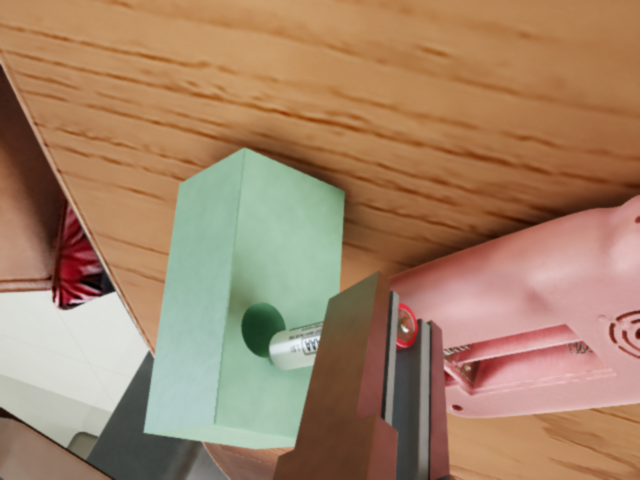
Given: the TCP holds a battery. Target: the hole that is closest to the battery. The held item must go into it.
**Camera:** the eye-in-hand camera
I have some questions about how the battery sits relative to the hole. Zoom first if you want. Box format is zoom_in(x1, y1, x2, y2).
zoom_in(210, 270, 390, 450)
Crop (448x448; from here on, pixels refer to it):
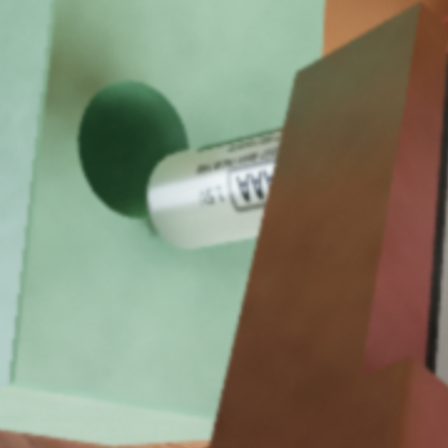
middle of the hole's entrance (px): (135, 149)
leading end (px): (182, 201)
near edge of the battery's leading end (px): (145, 210)
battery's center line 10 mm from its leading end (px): (243, 188)
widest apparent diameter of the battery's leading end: 97 px
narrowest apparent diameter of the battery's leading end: 74 px
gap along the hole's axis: 1.3 mm
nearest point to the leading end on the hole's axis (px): (142, 147)
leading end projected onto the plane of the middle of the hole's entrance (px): (175, 202)
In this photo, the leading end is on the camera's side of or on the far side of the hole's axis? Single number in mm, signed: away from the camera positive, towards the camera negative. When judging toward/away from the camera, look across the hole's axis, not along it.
+3.7
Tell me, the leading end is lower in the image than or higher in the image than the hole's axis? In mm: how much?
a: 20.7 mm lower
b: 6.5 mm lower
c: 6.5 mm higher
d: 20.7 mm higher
b
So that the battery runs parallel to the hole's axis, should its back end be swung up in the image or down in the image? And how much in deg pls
0°
